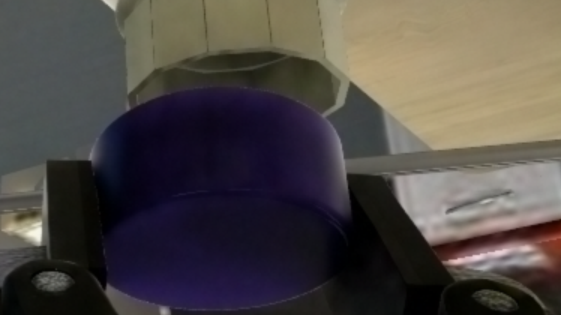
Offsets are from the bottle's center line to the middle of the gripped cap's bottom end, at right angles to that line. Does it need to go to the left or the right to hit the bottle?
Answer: right

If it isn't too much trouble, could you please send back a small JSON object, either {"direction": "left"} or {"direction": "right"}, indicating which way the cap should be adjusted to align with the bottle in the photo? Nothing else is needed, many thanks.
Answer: {"direction": "right"}

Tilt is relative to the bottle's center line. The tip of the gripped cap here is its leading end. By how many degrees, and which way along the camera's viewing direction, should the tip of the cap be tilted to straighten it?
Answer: 8.5° toward the camera

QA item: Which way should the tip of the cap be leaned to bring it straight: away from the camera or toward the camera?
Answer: The tip should be leaned 8.5° toward the camera.
